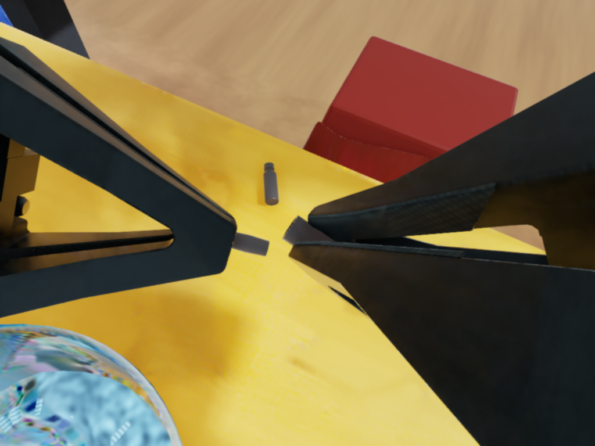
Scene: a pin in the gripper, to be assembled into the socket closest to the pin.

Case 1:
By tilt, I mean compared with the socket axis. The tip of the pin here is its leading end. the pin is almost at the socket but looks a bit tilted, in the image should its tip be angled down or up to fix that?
its tip should be angled down.

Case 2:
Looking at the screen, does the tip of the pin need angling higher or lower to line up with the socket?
Lower

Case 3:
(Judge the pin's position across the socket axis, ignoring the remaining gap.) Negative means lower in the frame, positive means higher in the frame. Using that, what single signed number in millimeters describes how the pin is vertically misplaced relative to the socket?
-8.9 mm

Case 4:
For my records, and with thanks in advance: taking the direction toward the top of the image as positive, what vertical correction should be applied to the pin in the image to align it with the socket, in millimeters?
+8.9 mm
